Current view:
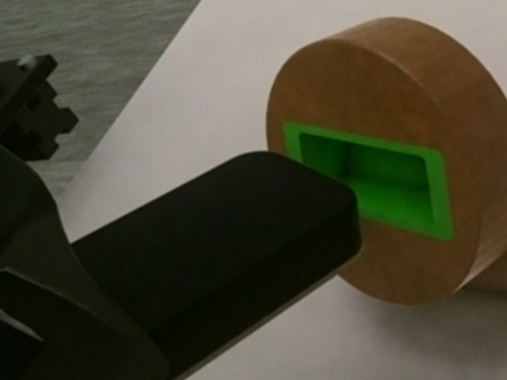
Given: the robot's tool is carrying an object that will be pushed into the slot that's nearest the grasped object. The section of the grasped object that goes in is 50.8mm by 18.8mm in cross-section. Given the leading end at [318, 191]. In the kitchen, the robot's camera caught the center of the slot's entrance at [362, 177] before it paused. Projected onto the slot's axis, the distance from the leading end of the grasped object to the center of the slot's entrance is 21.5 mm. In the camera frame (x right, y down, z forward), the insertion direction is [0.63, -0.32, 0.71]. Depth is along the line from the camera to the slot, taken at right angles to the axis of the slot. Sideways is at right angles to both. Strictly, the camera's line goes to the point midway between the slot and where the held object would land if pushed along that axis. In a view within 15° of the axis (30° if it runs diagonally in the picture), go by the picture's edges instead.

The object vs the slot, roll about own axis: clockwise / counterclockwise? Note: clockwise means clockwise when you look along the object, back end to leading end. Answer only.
clockwise
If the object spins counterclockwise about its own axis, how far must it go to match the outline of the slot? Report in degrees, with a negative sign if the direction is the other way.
8
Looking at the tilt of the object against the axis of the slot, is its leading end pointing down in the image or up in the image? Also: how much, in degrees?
up, 2 degrees
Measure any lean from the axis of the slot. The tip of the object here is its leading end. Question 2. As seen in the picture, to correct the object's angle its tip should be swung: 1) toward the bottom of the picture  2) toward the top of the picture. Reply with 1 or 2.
1
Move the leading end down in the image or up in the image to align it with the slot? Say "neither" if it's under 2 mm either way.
down
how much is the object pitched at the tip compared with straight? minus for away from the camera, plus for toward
+6°
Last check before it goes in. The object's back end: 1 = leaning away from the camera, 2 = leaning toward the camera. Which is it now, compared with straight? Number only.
1
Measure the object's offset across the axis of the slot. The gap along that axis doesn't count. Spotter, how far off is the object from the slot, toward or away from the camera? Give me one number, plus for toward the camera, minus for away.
+4.5 mm
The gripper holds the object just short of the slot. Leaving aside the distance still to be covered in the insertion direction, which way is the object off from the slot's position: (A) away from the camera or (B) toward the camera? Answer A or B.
B
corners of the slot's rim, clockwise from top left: [297, 131], [425, 157], [434, 228], [308, 195]
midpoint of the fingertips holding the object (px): [71, 349]
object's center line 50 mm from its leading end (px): [178, 275]
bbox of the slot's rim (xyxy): [297, 131, 434, 228]
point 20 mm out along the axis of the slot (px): [318, 202]
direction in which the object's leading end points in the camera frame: [0.68, -0.38, 0.63]
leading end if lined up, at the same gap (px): [315, 204]
